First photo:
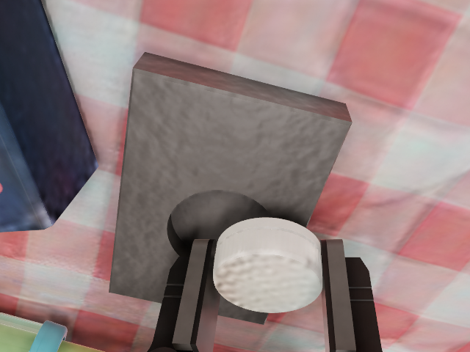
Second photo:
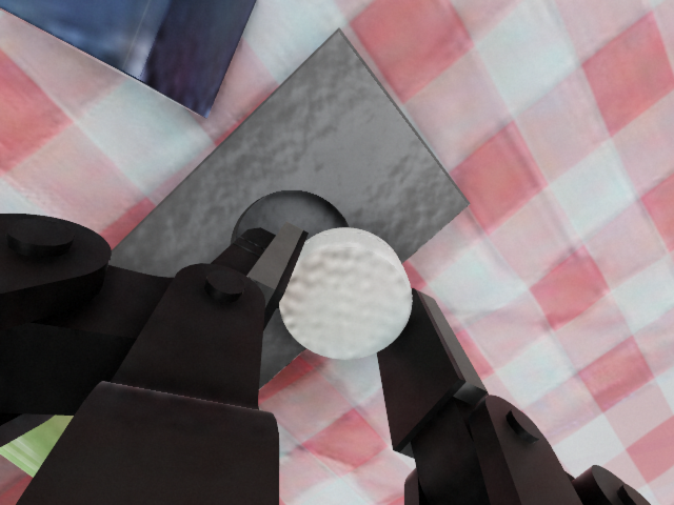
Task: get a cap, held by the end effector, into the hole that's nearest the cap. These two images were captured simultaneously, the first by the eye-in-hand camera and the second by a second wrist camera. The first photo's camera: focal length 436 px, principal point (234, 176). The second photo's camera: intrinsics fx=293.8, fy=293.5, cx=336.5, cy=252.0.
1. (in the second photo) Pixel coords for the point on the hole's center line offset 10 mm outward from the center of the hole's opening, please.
(292, 260)

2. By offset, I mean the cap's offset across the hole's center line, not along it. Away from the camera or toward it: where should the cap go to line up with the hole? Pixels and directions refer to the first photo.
Away from it

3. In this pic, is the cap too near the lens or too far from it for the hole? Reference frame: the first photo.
Too near

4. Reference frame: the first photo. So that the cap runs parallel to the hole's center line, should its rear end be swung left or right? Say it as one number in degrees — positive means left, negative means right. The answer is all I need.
-1

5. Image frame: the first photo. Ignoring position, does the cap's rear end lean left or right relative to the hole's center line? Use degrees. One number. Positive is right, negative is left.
-1

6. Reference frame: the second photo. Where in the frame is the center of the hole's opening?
(293, 252)

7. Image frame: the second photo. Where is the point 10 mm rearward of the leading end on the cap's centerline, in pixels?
(345, 300)

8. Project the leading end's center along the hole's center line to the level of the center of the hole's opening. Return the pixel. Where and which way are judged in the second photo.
(340, 274)

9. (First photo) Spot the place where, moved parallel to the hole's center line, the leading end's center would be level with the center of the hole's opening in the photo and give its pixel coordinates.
(268, 231)

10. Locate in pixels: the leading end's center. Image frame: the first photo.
(268, 251)

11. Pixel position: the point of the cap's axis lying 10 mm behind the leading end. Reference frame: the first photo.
(267, 276)

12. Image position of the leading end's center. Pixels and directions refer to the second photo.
(344, 284)

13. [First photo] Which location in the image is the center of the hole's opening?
(221, 234)

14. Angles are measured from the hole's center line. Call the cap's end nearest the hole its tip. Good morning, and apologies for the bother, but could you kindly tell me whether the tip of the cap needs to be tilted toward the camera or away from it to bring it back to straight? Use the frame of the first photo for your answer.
Away

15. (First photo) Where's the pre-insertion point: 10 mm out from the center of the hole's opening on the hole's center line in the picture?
(218, 254)

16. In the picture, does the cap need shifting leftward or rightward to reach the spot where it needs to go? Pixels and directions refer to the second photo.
It needs shifting leftward.

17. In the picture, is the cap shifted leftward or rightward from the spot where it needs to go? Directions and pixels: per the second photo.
It's shifted rightward.
